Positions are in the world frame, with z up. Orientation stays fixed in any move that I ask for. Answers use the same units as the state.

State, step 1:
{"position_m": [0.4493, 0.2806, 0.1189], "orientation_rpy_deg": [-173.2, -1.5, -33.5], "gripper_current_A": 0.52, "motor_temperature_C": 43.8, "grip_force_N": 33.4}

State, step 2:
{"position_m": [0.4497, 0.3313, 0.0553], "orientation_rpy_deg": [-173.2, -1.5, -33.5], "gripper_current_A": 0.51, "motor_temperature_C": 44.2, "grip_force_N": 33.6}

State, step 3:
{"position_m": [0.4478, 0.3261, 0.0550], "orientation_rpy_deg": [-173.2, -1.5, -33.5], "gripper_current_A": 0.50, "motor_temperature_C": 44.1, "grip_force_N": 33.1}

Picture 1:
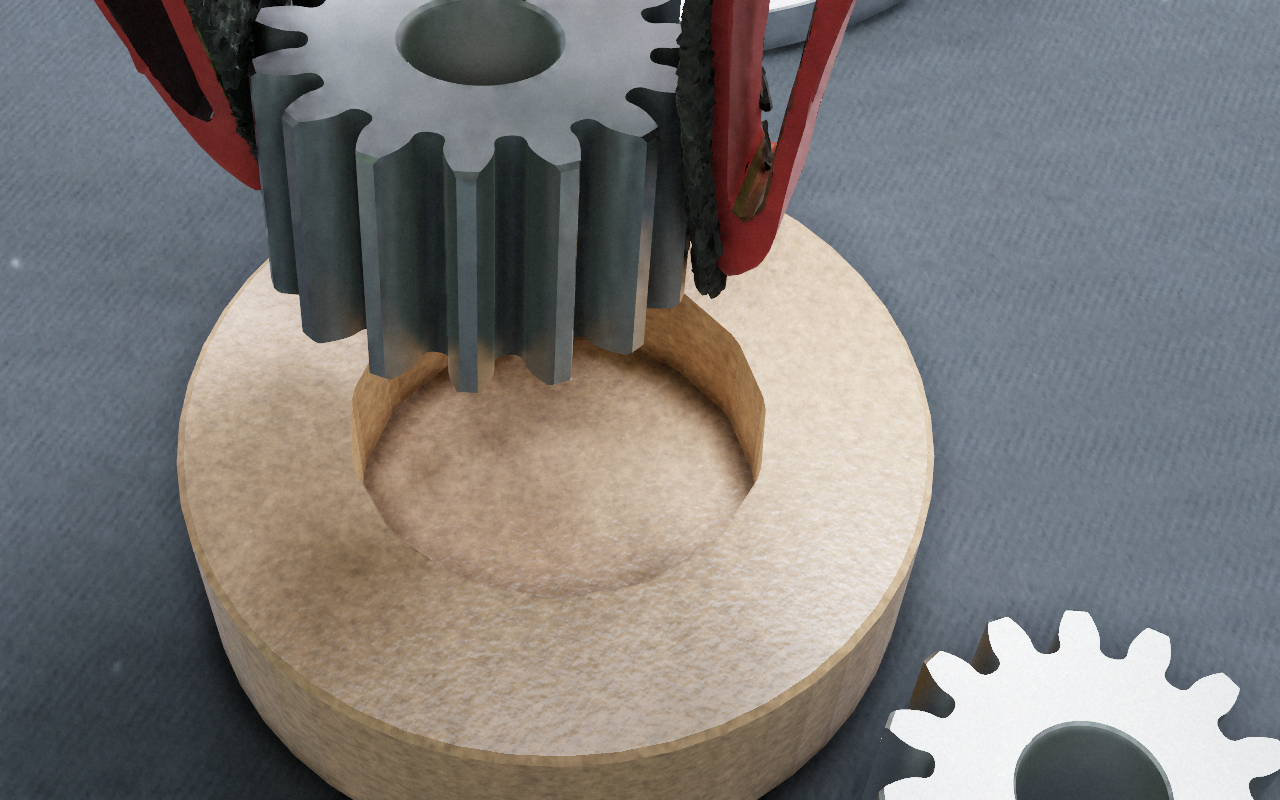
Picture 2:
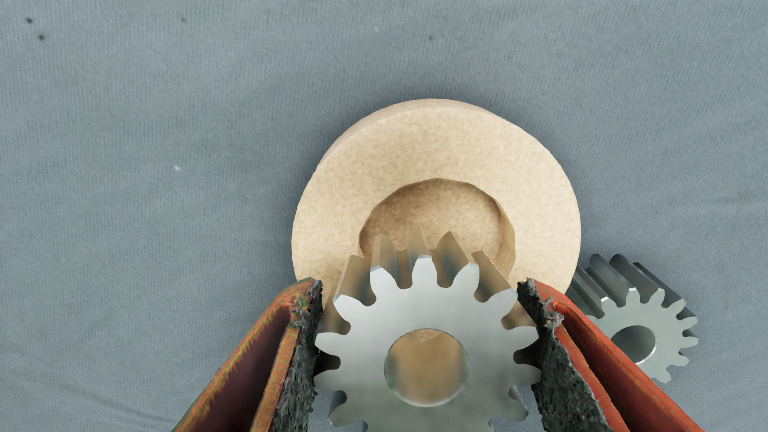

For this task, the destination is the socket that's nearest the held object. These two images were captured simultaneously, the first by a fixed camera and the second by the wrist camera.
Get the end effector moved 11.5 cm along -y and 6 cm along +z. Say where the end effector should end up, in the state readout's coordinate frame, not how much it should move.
[0.4478, 0.2111, 0.1150]
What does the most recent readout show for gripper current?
0.50 A
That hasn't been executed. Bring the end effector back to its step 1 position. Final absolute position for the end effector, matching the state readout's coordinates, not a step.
[0.4493, 0.2806, 0.1189]
